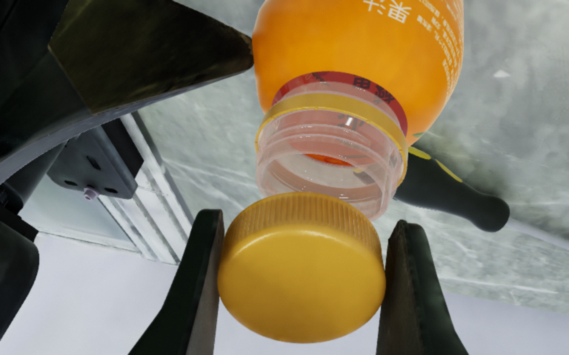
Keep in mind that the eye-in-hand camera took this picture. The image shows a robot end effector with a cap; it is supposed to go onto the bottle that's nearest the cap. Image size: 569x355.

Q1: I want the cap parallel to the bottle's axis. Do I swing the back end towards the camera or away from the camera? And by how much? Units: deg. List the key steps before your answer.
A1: If it were straight, the cap would be seen about 66° from end-on
It's seen about 43° from end-on
Its back end leans 66 - 43 = 23° towards the camera, so its leading end points away from the camera
Final answer: 23° away
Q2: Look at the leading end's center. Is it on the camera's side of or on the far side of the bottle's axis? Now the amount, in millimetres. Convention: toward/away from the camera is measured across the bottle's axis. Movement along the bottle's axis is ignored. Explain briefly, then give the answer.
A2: Leading end at (301, 255), bottle at (320, 193)
Gap along the axis ≈ 12.8 mm
Pushed straight on, it lands at (311, 213)
Its miss has a component of 21.1 px away from the camera
Scale that way ≈ 1.95 px/mm
Offset = 21.1 / 1.95 = 10.8 mm
Final answer: 10.8 mm to the far side
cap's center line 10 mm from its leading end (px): (300, 284)
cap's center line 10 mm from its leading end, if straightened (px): (292, 291)
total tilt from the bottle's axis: 25°
